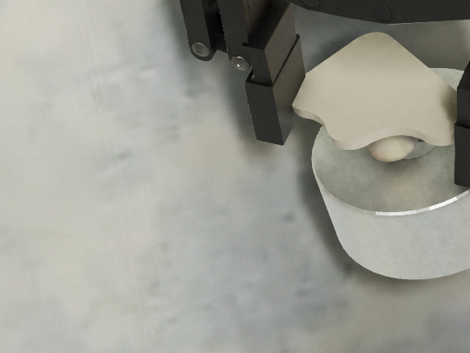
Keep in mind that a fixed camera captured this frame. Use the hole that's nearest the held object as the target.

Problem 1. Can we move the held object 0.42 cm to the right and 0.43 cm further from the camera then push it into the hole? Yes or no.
No. Tilt the held object's rear end 3° to the right and 3° further from the camera, pivoting on its leading end. Then make that move, and guide it straight in.
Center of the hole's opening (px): (410, 137)
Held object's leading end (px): (396, 148)
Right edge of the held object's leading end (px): (417, 141)
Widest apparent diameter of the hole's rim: 62 px
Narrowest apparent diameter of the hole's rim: 41 px
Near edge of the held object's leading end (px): (400, 163)
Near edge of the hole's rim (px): (416, 157)
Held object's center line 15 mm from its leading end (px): (379, 108)
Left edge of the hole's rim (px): (381, 146)
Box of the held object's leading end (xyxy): [375, 131, 417, 165]
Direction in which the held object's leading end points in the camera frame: [0.38, 0.58, 0.72]
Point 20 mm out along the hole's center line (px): (393, 78)
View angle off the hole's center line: 47°
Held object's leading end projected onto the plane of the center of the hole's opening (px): (397, 153)
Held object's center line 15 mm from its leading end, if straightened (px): (382, 104)
